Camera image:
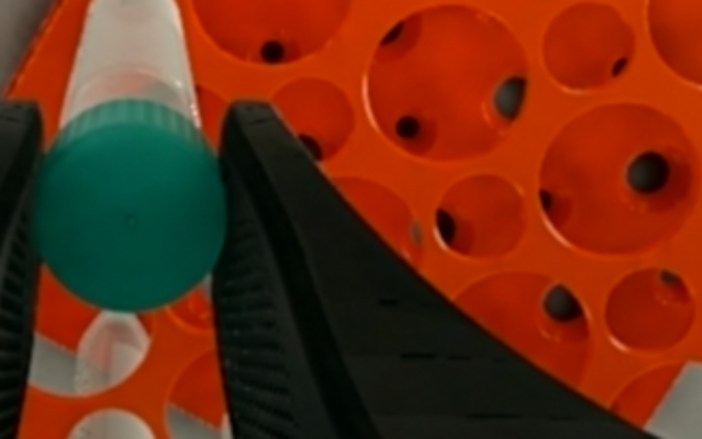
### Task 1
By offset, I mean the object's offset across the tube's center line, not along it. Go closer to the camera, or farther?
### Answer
Closer.

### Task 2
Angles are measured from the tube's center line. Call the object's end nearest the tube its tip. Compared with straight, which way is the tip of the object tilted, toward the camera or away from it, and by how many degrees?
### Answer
Away from the camera, 2°

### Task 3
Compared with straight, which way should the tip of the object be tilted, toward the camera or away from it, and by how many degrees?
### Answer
Toward the camera, 2°
